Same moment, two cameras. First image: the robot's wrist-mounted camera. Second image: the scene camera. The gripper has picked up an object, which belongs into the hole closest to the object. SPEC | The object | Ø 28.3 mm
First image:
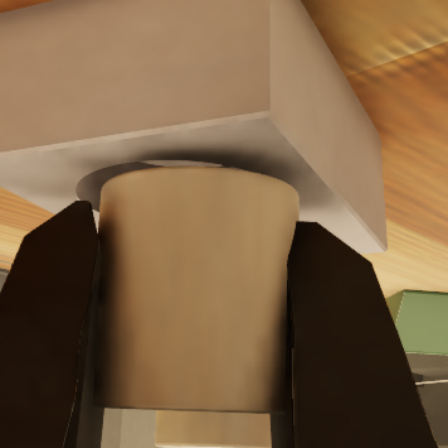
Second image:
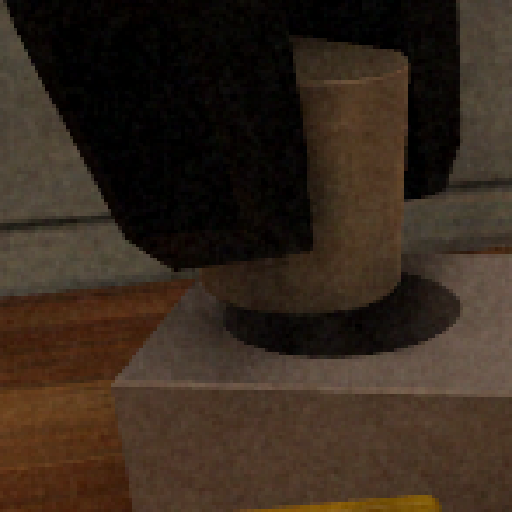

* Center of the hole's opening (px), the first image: x=180, y=198
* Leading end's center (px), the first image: x=200, y=193
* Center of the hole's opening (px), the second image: x=342, y=309
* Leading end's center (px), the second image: x=300, y=275
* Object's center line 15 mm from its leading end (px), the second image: x=298, y=169
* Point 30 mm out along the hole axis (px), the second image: x=329, y=76
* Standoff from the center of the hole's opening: 2.2 mm
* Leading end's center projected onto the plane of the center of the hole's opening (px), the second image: x=301, y=290
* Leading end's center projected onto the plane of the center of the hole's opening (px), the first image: x=200, y=178
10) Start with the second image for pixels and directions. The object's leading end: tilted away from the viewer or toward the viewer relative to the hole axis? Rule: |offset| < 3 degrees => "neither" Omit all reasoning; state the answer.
neither
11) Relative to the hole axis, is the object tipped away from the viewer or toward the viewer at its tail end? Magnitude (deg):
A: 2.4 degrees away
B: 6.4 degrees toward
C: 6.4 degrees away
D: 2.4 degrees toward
D
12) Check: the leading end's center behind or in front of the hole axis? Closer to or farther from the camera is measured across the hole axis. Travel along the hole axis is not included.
Behind
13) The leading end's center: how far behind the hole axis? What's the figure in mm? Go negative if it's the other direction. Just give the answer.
+7.9
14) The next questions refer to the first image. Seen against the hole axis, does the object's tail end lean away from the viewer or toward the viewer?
Away
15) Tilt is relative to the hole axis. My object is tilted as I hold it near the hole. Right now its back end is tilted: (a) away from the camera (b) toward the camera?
a
